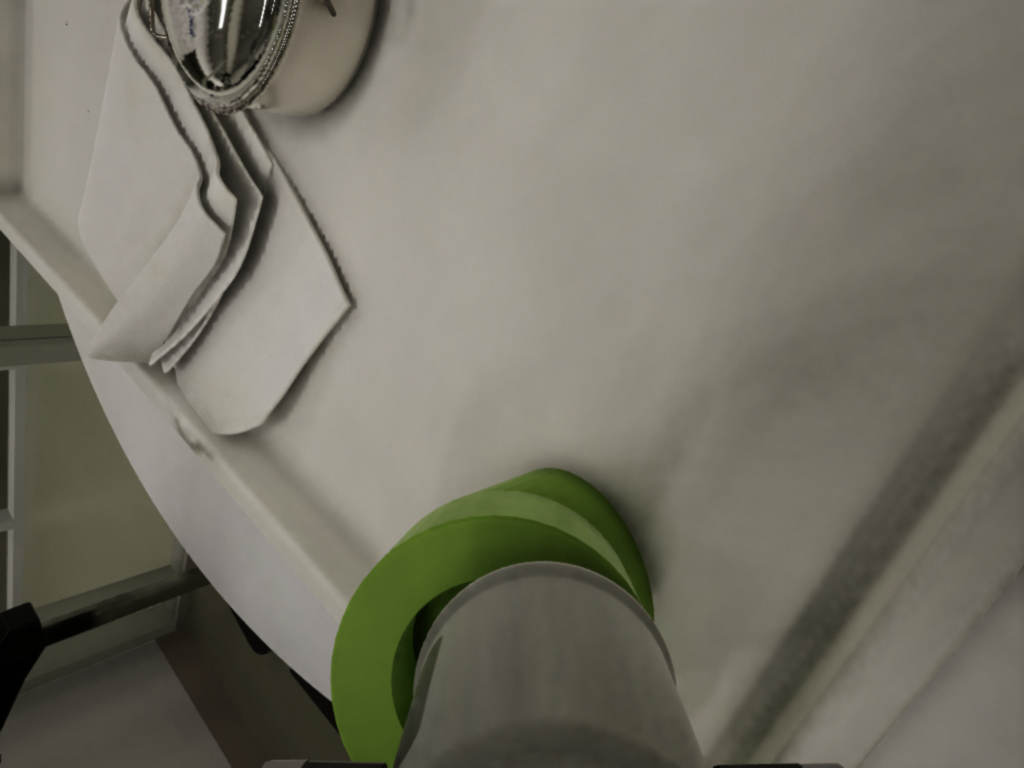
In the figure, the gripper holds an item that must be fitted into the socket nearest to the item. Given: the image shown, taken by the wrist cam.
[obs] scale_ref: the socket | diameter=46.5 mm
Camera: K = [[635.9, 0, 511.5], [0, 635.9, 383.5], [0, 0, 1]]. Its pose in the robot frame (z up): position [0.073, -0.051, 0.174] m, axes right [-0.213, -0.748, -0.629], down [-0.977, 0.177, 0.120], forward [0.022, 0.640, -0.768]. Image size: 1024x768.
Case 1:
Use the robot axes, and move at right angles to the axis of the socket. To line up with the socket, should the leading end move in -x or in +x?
-x

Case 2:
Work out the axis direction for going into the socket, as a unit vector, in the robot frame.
[0.00, 0.61, -0.79]

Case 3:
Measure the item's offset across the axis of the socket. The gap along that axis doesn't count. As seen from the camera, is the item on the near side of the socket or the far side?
near

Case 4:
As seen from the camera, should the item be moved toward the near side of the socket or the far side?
far

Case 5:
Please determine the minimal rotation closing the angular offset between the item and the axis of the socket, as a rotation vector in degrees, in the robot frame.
[-1, 0, 0]

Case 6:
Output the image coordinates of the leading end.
(544, 689)

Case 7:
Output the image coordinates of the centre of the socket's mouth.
(494, 683)

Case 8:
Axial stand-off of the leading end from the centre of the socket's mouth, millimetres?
29 mm

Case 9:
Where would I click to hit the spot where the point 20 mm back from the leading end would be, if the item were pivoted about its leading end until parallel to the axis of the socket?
(544, 753)

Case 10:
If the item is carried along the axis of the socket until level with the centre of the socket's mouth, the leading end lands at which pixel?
(543, 628)

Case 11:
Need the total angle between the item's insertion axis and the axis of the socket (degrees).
1°
